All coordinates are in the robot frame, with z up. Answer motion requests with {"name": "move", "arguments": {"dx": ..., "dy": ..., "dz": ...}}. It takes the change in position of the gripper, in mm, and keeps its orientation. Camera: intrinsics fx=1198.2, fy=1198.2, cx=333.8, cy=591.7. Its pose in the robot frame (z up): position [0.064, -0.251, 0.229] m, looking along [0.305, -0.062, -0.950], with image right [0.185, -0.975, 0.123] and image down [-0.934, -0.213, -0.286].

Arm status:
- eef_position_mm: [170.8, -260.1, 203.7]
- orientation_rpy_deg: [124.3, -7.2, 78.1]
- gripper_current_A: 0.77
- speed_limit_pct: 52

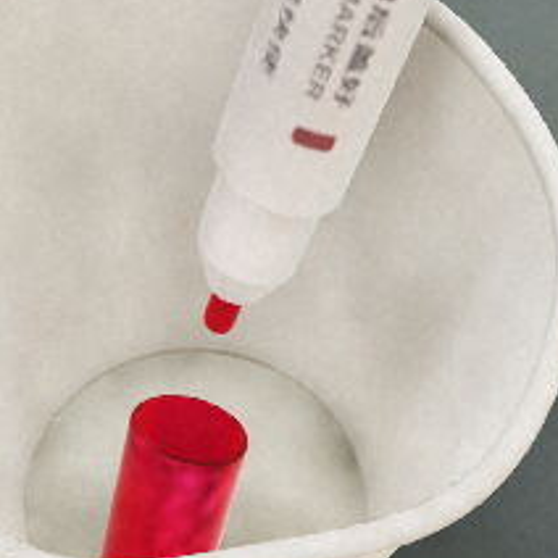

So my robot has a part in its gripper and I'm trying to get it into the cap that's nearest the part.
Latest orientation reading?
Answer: [124.3, -7.2, 78.1]
